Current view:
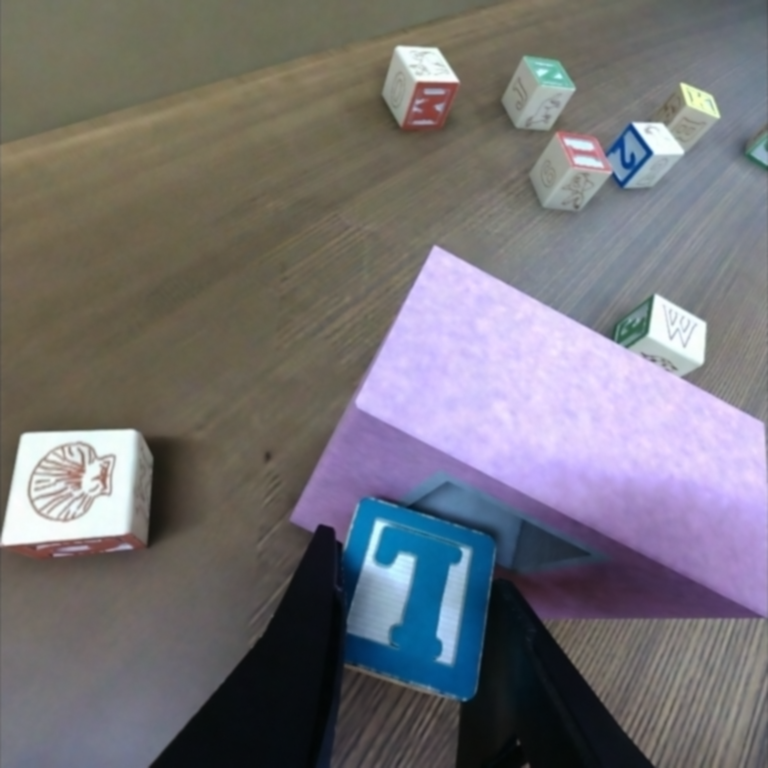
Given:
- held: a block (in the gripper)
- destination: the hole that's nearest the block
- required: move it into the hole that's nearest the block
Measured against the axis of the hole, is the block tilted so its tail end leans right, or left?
right

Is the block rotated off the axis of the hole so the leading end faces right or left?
left

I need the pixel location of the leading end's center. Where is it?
[414, 531]

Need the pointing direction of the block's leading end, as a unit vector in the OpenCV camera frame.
[0.26, -0.81, 0.53]

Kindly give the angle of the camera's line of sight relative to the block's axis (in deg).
74°

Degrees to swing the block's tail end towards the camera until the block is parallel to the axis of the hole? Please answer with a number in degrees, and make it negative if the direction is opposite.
0

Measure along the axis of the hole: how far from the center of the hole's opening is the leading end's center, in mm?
2 mm

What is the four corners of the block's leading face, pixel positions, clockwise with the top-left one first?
[362, 493], [496, 536], [457, 562], [349, 528]

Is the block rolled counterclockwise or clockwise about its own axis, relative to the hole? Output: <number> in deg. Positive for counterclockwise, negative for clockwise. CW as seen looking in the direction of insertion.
8

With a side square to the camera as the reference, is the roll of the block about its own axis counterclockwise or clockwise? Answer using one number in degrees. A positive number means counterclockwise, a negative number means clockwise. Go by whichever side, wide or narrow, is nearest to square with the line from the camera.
-8

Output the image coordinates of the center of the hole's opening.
[483, 531]

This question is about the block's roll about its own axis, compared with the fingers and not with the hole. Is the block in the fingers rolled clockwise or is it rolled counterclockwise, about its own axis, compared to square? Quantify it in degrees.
counterclockwise, 7°

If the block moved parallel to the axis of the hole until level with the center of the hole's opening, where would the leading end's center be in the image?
[418, 522]

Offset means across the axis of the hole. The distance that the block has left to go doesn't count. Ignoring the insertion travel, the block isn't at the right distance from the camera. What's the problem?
It's too far from the camera.
